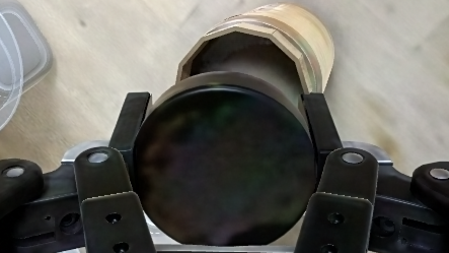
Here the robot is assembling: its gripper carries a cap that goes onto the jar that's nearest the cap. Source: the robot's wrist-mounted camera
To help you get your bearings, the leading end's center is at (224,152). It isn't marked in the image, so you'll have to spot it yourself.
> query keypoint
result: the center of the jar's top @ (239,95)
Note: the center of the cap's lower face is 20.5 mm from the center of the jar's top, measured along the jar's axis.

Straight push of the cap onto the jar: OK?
Not yet. Swing the cap's back end 11 degrees left and 6 degrees up in the image, pivoting on its leading end. Shift the cap 12 mm up in the image. Then slide it straight on.

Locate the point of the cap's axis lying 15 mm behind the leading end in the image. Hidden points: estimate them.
(222,177)

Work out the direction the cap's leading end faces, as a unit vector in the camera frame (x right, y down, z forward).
[0.07, -0.38, 0.92]

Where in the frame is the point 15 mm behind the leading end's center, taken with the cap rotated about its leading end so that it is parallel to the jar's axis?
(212,170)

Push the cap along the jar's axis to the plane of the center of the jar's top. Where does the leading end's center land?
(238,132)
